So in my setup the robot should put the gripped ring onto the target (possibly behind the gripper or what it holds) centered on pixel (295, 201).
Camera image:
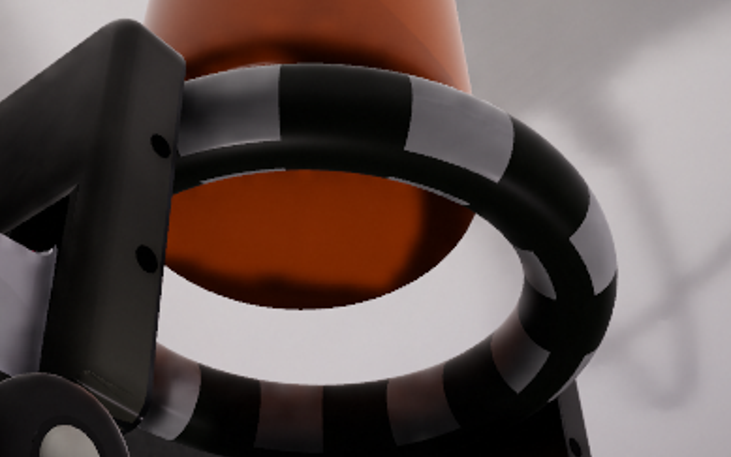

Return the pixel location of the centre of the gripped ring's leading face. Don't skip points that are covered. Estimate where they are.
(311, 257)
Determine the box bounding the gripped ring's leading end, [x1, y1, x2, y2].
[38, 52, 593, 403]
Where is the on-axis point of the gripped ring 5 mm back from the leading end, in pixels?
(310, 296)
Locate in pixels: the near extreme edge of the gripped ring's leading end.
(317, 52)
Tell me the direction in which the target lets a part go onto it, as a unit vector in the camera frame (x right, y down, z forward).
[0.07, -0.63, 0.77]
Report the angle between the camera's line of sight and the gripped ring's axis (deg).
52°
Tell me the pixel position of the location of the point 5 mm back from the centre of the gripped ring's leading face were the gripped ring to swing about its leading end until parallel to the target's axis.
(310, 294)
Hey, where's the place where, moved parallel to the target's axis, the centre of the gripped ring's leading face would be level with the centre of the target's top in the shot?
(311, 221)
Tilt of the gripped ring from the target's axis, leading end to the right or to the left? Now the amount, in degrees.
0°
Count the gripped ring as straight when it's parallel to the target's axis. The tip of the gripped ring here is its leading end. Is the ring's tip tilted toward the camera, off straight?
Yes.
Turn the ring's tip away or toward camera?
away
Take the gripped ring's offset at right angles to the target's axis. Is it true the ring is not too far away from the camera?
No
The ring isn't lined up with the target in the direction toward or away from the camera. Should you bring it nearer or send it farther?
Nearer
